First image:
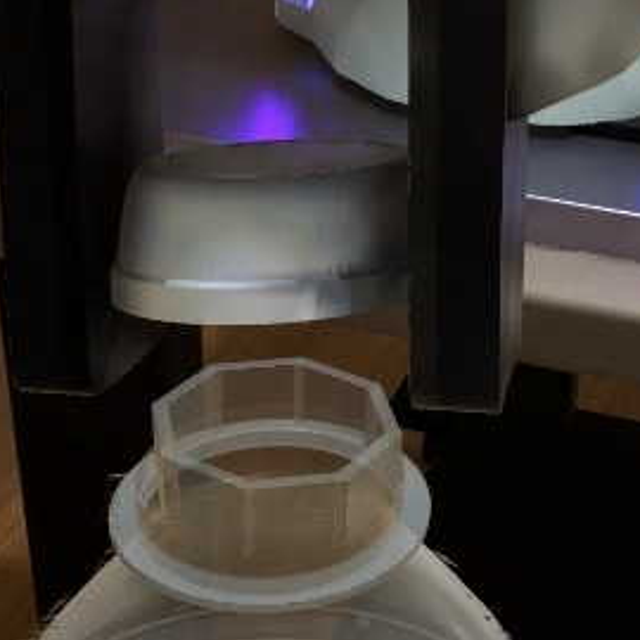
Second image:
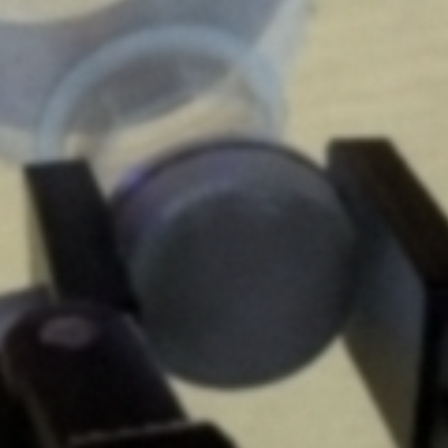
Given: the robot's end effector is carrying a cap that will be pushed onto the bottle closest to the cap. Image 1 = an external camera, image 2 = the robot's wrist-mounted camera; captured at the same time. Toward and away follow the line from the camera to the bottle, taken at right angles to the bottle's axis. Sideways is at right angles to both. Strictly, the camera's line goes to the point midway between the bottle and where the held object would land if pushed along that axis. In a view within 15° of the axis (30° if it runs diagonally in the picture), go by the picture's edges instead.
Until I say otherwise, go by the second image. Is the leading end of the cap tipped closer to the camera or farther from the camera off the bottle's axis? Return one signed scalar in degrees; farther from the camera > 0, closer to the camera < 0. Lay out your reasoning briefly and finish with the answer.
Leading end at (219, 249)
10 mm back along its center line: (238, 289)
If it were straight, that would be at (245, 308)
The difference has a component of 18.2 px closer to the camera
At about 6.72 px/mm, that's 18.2 / 6.72 = 2.7 mm
Its back end leans asin(2.7 / 10) = 16° that way, so its leading end points farther from the camera
=> 16

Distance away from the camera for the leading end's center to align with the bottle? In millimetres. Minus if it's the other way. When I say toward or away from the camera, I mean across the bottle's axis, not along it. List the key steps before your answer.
The second image: leading end at (219, 249), bottle at (186, 173)
The first image: leading end at (276, 292), bottle at (275, 417)
Let g be the gap along the axis, d the offset away from the second image's camera, and s the offset to the right in the second image
s ≈ 0.1 mm
In the second image it looks 9.2 mm out along the axis: 0.64 g + 0.77 d = 9.2
In the first image it looks 11.1 mm out along the axis: 0.84 g - 0.54 d + 0.06 s = 11.1
Solving: g = 13.6 mm, d = 0.6 mm
=> -0.6
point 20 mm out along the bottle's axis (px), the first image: (275, 223)
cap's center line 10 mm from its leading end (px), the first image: (274, 178)
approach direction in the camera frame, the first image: [-0.01, 0.81, 0.58]
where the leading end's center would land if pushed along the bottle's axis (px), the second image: (188, 177)
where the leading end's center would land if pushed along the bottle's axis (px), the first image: (276, 420)

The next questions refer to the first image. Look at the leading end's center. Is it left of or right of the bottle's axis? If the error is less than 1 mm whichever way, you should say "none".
none
